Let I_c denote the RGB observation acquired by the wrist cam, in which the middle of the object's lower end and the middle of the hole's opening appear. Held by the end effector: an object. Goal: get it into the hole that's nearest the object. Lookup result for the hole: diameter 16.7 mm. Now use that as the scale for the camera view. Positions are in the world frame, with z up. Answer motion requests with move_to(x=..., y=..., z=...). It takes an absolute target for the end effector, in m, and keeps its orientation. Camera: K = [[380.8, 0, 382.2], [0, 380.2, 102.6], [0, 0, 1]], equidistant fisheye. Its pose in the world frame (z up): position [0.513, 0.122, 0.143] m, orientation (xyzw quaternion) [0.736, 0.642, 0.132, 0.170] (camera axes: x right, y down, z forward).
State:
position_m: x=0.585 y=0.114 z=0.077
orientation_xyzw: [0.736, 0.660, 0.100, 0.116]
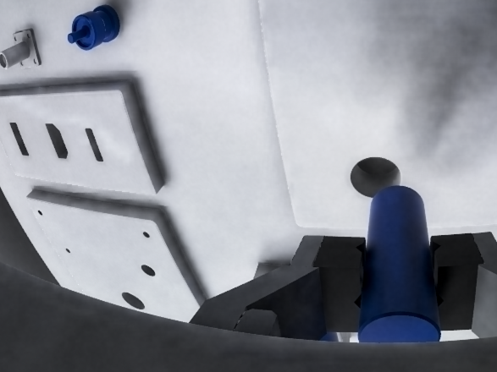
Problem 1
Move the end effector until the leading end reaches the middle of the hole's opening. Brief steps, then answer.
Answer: Now at x=0.585 y=0.114 z=0.077
Move by x=0.000 y=-0.007 z=-0.016
x: 0.585 + 0.000 = 0.585
y: 0.114 - 0.007 = 0.107
z: 0.077 - 0.016 = 0.061
So: move_to(x=0.585, y=0.107, z=0.061)
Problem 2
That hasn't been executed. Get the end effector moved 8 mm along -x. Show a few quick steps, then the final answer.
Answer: Now at x=0.585 y=0.114 z=0.077
Move by x=-0.008 y=0.000 z=0.000
x: 0.585 - 0.008 = 0.577
y: 0.114 + 0.000 = 0.114
z: 0.077 + 0.000 = 0.077
So: move_to(x=0.577, y=0.114, z=0.077)
